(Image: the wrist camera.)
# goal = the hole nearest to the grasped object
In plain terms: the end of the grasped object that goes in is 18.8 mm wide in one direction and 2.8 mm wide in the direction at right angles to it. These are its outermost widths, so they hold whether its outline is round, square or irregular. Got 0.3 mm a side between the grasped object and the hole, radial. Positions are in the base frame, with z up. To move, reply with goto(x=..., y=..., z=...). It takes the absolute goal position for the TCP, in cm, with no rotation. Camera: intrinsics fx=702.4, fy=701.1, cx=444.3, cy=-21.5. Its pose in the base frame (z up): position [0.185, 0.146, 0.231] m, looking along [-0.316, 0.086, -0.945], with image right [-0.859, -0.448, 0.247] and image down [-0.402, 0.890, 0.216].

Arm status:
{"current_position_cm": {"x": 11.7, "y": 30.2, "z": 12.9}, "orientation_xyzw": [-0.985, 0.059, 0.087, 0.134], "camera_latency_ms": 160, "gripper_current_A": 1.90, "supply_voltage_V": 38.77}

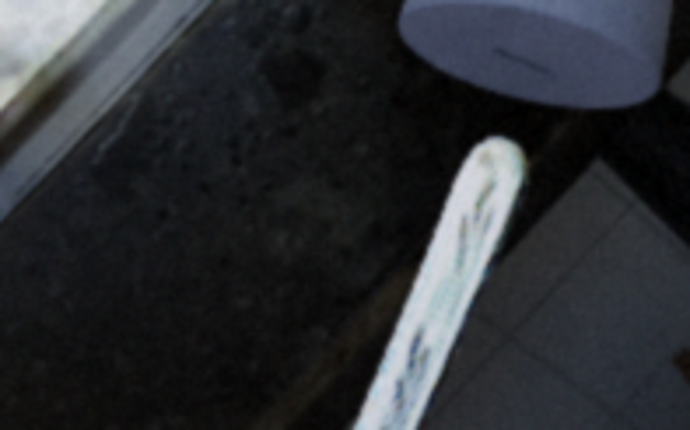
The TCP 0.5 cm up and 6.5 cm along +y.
goto(x=11.7, y=36.7, z=13.4)
